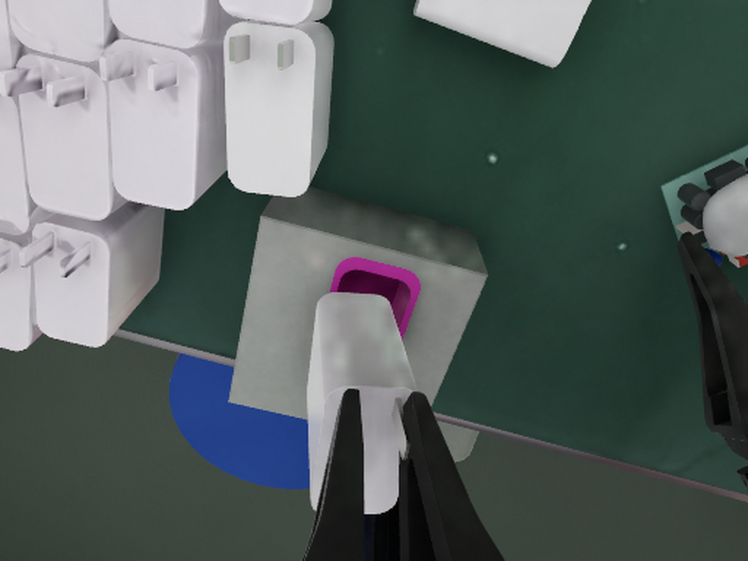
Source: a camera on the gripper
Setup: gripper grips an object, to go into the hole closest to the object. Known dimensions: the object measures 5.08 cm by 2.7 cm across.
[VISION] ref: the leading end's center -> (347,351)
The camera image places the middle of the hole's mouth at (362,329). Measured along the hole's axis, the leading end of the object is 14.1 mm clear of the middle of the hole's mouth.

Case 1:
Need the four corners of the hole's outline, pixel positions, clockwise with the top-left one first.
(343,265), (415,283), (378,385), (315,370)
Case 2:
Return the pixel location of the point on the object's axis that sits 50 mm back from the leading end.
(363,453)
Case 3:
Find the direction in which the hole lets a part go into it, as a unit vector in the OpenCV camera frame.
[0.03, -0.48, 0.88]
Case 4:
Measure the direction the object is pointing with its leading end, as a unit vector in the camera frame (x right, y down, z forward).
[-0.14, -0.47, 0.87]
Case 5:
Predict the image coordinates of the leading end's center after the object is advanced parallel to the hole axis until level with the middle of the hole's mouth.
(350,330)
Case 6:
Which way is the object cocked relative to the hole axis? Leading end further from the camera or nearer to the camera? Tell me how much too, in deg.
further, 1°
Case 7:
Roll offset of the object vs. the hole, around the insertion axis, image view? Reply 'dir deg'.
ccw 6
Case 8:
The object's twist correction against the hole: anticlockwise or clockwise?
The twist correction is clockwise.
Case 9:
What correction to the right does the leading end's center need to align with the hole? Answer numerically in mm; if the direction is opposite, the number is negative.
5
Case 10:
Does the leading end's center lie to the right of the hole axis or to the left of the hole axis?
left
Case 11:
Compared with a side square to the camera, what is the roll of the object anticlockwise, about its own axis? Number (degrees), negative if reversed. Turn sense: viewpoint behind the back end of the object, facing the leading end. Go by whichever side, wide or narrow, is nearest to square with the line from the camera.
-14
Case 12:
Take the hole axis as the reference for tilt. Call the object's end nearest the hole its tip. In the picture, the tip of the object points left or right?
left
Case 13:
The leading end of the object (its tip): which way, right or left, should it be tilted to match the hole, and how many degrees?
Right, 10°
